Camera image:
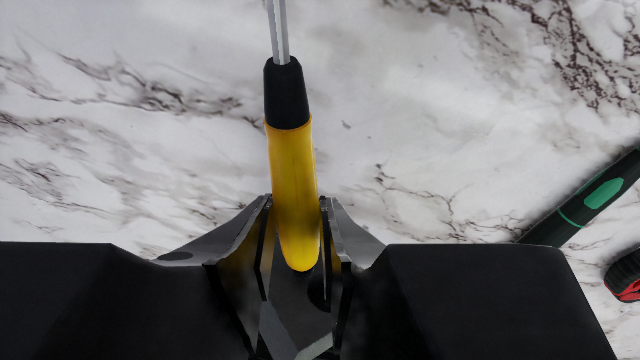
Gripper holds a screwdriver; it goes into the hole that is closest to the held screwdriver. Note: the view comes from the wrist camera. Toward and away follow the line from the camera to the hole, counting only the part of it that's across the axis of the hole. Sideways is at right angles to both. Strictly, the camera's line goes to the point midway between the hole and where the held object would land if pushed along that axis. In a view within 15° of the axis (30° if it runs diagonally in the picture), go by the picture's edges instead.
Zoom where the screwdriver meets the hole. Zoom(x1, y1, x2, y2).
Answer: zoom(220, 150, 420, 350)
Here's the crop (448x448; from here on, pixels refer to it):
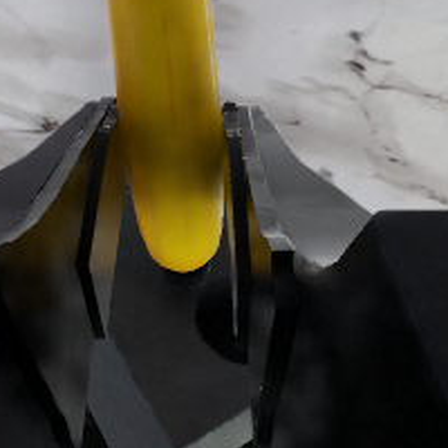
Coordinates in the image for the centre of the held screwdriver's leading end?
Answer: (186, 273)
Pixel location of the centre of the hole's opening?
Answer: (240, 317)
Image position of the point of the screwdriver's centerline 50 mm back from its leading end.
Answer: (174, 148)
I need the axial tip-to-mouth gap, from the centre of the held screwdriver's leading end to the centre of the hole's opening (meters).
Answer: 0.0032 m
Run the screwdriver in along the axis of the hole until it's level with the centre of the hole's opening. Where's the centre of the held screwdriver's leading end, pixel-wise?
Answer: (184, 280)
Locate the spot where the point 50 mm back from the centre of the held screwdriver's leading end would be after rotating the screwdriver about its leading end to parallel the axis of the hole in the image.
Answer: (243, 145)
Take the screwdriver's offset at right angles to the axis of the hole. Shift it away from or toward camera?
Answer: Toward
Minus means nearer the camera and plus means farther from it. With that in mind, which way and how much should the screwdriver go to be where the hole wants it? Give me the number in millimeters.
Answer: -1.6 mm
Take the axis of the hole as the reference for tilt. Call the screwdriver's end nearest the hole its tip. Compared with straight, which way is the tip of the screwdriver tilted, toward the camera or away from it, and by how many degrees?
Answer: Away from the camera, 9°
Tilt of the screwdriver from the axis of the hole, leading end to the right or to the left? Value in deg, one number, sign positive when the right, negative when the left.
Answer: 14
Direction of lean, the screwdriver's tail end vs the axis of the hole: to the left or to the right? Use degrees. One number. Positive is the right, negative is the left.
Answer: -14
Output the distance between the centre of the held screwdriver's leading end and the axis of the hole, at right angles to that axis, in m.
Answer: 0.0169 m
